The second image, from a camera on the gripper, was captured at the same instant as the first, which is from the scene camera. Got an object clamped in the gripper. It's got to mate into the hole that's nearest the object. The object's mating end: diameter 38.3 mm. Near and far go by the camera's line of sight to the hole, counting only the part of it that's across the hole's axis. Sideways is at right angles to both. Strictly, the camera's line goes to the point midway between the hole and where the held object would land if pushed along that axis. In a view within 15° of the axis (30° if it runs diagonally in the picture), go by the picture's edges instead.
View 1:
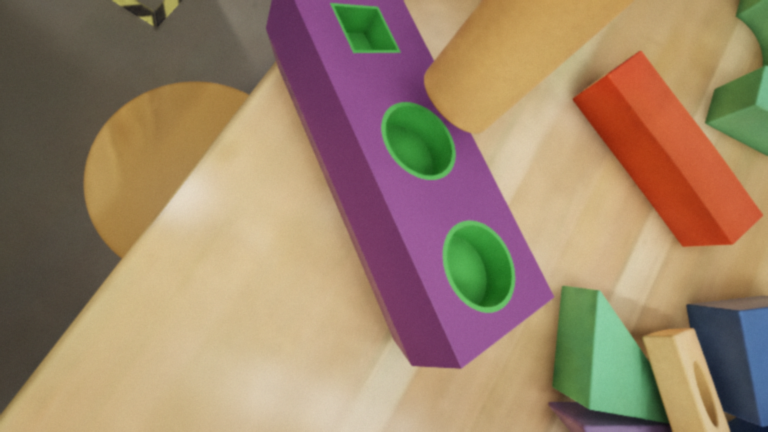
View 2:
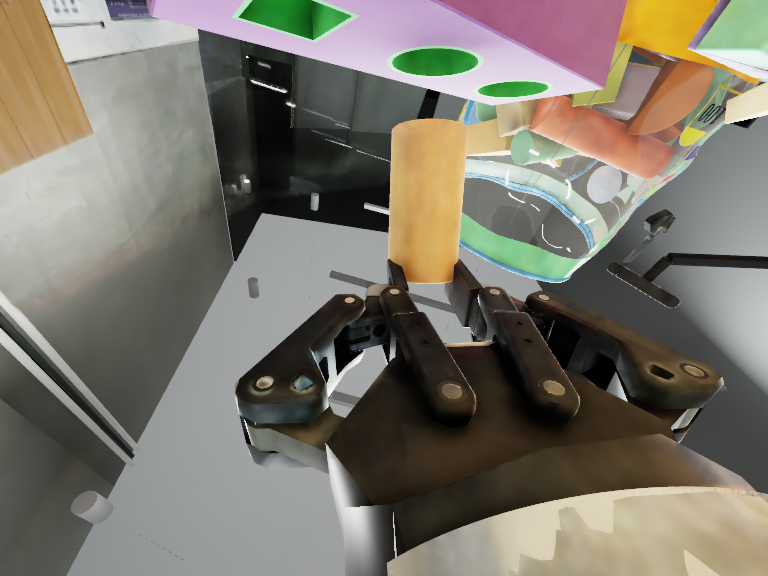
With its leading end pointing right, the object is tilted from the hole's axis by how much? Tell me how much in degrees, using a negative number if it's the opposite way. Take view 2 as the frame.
-2
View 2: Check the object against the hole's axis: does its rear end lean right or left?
Right
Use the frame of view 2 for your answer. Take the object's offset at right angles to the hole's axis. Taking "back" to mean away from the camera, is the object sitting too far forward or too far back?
too far forward
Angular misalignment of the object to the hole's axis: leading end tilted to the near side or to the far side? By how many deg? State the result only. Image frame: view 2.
Far side, 8°
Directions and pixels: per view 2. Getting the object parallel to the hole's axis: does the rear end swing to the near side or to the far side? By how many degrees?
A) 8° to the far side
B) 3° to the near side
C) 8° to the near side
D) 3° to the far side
A
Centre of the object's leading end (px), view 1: [456, 100]
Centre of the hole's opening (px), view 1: [420, 139]
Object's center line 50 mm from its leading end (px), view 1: [551, 2]
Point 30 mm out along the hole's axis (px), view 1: [456, 105]
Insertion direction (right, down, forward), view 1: [-0.45, 0.34, 0.83]
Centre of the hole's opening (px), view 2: [434, 63]
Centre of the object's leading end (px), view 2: [429, 129]
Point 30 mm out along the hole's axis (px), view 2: [429, 133]
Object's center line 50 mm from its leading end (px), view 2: [424, 231]
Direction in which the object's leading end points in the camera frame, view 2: [0.02, -0.97, -0.23]
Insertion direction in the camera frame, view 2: [0.03, -0.93, -0.37]
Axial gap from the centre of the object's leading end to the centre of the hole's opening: 28.7 mm
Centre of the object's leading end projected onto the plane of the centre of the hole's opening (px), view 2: [434, 61]
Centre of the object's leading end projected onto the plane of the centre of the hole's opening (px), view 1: [422, 134]
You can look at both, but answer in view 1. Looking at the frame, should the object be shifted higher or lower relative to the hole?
Lower
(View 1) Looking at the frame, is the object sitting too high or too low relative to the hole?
Too high
